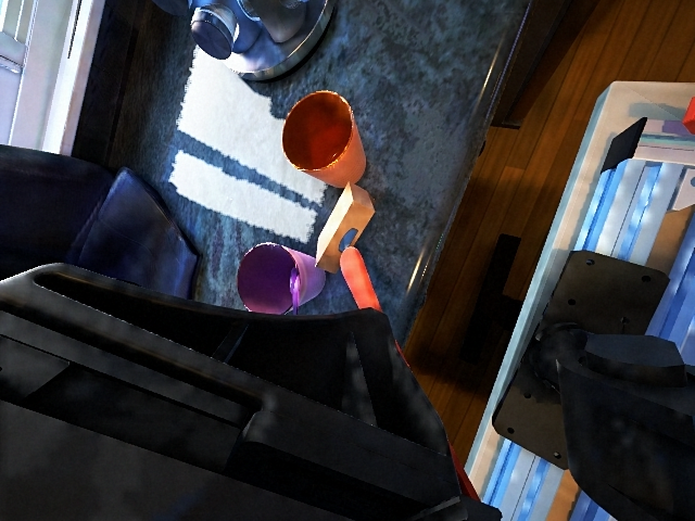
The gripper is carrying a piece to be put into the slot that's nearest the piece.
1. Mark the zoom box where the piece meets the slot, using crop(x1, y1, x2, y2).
crop(300, 220, 420, 340)
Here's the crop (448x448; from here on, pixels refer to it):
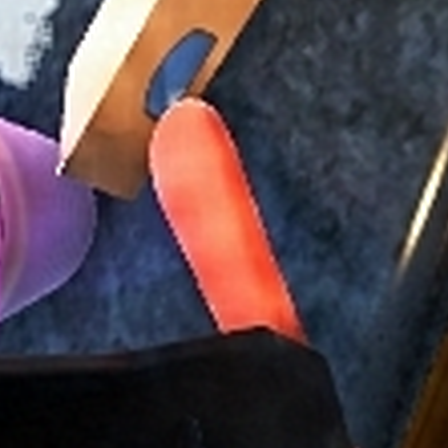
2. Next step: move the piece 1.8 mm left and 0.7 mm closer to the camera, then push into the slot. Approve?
No. That move goes the wrong way. Swing the piece's back end 11° left and 2° closer to the camera, pivoting on its leading end. Shift the piece 1.8 mm right and 0.7 mm closer to the camera. Then slide it straight in.
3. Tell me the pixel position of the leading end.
[171, 122]
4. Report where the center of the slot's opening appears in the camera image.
[175, 75]
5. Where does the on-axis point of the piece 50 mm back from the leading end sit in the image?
[239, 274]
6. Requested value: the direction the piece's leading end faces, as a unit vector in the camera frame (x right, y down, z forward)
[-0.24, -0.56, 0.79]
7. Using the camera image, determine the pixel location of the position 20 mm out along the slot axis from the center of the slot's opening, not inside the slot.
[179, 118]
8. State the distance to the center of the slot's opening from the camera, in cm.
21.0 cm
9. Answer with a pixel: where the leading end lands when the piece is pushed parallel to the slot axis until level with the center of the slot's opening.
[167, 78]
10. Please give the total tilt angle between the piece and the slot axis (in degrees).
11°
